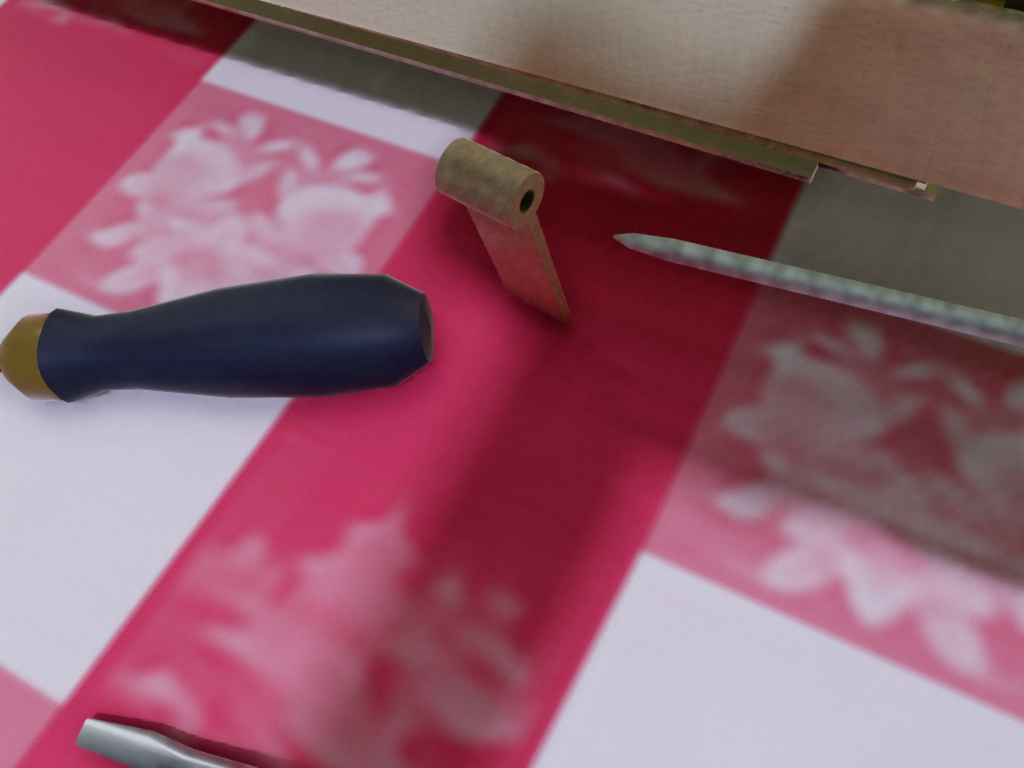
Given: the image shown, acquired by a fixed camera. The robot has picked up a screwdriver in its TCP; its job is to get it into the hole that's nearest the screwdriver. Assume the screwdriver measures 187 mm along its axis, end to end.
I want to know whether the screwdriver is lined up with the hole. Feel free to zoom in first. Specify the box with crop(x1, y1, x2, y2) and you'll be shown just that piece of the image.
crop(430, 120, 740, 430)
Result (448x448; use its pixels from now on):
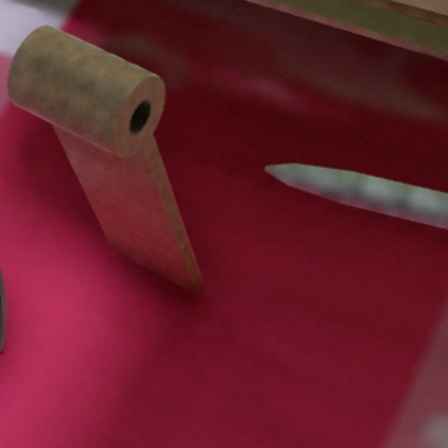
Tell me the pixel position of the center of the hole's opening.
[140, 117]
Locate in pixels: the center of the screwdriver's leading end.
[265, 168]
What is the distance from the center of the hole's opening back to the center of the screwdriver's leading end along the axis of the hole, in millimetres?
21.5 mm
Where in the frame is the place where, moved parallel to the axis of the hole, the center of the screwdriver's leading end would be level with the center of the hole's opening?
[140, 108]
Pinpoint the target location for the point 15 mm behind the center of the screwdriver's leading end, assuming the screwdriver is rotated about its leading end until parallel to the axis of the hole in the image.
[359, 213]
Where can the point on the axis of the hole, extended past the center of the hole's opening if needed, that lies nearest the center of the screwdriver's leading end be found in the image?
[264, 177]
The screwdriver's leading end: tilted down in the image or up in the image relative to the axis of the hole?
Down
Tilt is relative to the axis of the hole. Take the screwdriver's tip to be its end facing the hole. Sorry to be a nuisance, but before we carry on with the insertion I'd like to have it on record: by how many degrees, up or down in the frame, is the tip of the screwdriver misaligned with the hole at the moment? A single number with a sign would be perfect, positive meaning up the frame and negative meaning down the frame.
-11°
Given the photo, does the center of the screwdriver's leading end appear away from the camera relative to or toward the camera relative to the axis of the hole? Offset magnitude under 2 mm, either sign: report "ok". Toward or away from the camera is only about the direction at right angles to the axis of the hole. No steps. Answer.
ok
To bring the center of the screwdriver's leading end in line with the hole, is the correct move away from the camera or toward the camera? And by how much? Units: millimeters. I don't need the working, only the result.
Away, 1.2 mm
